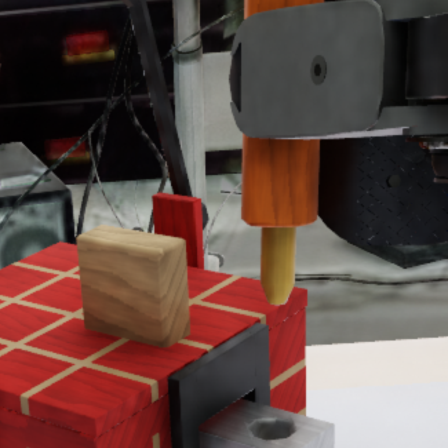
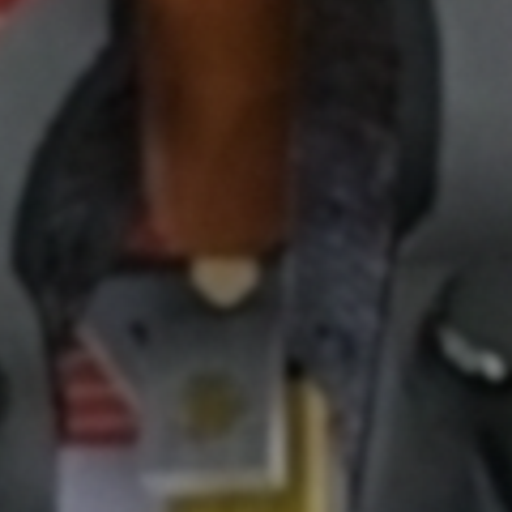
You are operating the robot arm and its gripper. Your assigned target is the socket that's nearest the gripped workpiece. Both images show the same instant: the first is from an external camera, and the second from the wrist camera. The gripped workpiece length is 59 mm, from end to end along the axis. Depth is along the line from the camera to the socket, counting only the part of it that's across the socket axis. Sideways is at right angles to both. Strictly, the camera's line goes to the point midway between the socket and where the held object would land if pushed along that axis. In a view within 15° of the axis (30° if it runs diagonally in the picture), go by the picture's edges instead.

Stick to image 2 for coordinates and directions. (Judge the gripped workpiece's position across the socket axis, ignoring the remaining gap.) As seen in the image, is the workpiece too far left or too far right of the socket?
Too far right

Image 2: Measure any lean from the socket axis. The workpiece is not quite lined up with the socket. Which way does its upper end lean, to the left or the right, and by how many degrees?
To the right, 13°
